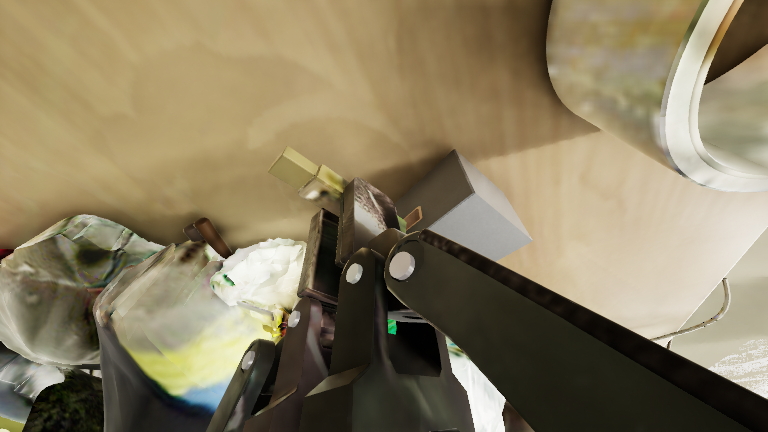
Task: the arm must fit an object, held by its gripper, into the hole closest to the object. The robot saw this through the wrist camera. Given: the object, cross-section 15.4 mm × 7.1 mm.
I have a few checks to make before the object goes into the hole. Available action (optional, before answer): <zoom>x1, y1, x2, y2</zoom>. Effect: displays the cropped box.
<zoom>290, 150, 470, 330</zoom>
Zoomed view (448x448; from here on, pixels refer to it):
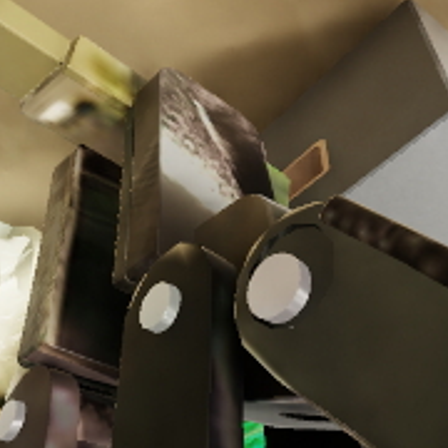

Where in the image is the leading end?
[258, 206]

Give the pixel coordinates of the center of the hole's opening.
[290, 182]

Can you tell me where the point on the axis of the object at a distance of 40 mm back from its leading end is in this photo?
[69, 87]

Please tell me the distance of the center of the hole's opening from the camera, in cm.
11.1 cm

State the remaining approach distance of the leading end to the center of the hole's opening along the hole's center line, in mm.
3.2 mm

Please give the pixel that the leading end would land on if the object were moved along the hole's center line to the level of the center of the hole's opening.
[271, 214]

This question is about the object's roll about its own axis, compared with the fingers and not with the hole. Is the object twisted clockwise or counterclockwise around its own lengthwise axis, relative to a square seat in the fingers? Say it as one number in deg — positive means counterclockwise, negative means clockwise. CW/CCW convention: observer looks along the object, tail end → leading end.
-15

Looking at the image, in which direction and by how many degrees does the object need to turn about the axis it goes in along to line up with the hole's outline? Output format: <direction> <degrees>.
counterclockwise 13

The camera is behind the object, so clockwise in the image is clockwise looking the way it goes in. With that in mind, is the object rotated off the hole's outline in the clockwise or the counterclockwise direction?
It's rotated off in the clockwise direction.

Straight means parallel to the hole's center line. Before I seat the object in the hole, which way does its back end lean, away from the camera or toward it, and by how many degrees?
Toward the camera, by 7 degrees.

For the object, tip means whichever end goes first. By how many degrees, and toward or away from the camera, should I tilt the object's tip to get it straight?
7 degrees, toward the camera.
